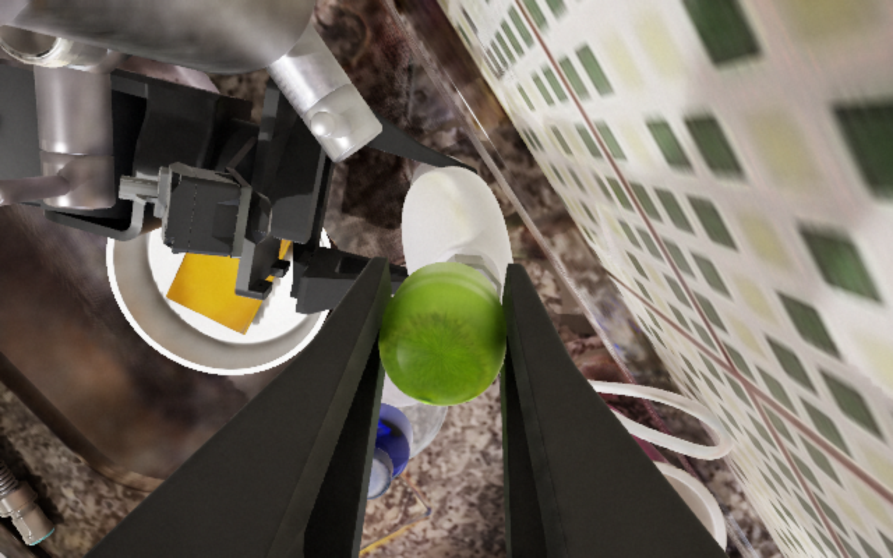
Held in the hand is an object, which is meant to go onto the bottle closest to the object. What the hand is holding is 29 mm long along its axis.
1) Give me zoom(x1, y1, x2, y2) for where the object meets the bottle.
zoom(360, 190, 610, 440)
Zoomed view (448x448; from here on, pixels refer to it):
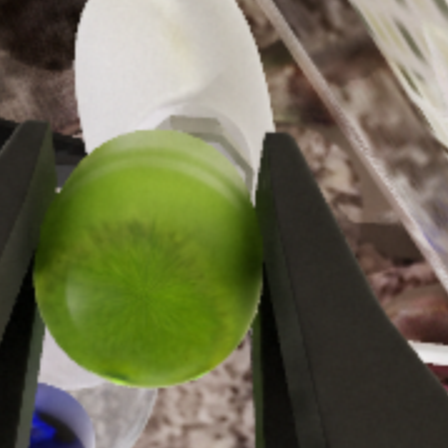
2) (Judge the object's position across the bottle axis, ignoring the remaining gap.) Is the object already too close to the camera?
Yes
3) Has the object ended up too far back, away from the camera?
No
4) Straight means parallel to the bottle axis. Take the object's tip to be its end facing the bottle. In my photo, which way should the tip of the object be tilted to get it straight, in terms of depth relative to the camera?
Toward the camera
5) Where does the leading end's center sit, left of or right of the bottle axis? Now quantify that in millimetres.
left, 5.9 mm
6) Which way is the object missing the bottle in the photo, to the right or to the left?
It's missing it to the left.
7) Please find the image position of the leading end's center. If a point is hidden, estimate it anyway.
(155, 226)
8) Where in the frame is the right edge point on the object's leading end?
(255, 216)
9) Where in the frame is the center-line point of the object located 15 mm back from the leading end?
(150, 258)
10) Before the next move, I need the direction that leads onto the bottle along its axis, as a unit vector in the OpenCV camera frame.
[-0.01, -0.25, 0.97]
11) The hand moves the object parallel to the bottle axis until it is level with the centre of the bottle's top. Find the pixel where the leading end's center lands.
(153, 166)
